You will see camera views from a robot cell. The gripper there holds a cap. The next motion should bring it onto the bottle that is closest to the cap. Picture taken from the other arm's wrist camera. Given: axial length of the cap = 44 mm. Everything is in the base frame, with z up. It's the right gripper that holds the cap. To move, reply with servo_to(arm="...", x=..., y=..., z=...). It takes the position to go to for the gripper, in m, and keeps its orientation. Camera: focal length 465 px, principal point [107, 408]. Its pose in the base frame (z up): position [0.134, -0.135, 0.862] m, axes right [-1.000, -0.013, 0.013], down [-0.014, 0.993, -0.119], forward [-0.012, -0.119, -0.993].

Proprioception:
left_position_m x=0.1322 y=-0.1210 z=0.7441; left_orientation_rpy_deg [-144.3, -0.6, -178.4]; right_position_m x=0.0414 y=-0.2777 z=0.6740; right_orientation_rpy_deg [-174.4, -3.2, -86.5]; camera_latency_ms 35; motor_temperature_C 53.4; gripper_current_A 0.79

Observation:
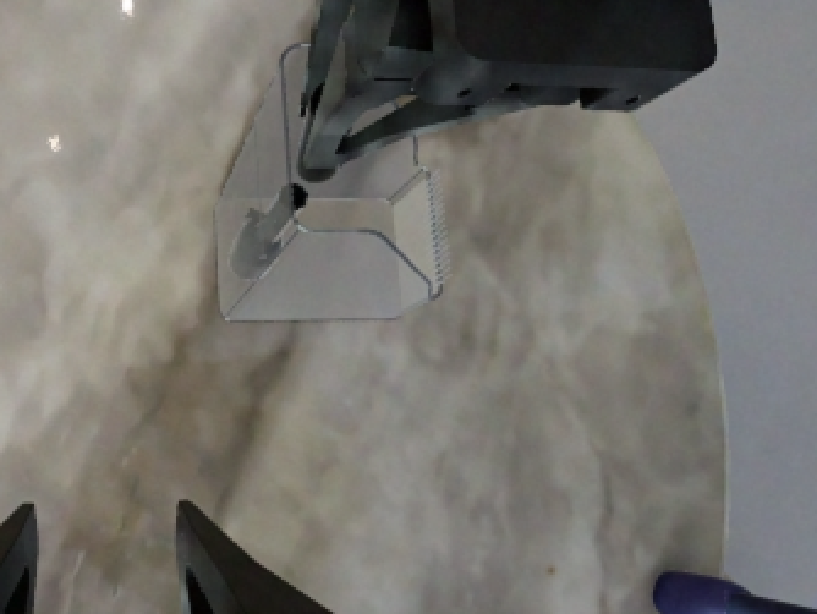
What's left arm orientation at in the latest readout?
[-144.3, -0.6, -178.4]
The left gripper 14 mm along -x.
servo_to(arm="left", x=0.1182, y=-0.1210, z=0.7441)
